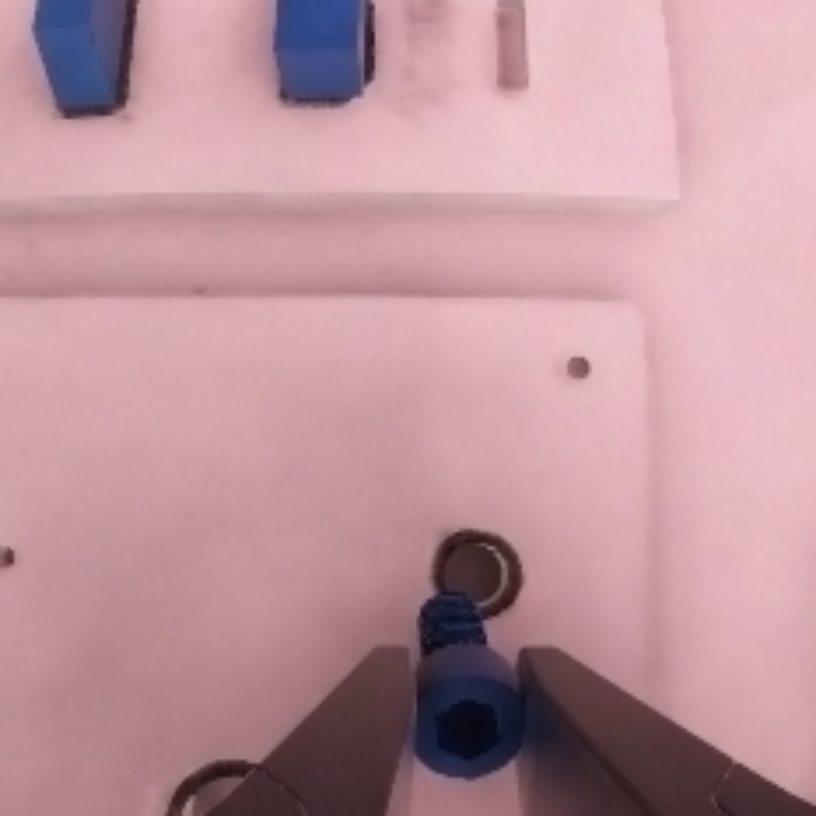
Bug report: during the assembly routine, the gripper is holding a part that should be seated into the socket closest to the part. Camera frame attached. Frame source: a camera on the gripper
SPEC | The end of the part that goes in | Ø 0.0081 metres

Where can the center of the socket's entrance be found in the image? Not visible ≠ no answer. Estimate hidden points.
[475, 575]
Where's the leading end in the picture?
[449, 618]
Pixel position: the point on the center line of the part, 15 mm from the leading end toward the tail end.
[458, 672]
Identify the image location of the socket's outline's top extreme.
[475, 542]
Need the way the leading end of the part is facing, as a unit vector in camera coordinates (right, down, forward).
[0.01, -0.20, 0.98]
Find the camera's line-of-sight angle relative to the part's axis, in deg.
25
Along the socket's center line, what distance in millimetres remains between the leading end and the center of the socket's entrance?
Unclear from nearly end-on: probably 5 to 20 mm. A side view would settle it.
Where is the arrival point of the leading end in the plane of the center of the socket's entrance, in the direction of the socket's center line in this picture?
[446, 614]
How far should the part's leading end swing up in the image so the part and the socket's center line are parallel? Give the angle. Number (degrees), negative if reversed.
-21
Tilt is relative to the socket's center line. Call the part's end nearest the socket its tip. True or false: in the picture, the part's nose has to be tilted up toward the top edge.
False
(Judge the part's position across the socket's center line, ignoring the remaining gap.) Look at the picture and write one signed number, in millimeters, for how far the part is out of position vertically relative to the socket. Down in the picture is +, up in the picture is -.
+5.3 mm
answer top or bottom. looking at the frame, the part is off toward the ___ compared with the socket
bottom
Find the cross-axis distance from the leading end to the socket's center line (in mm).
6.7
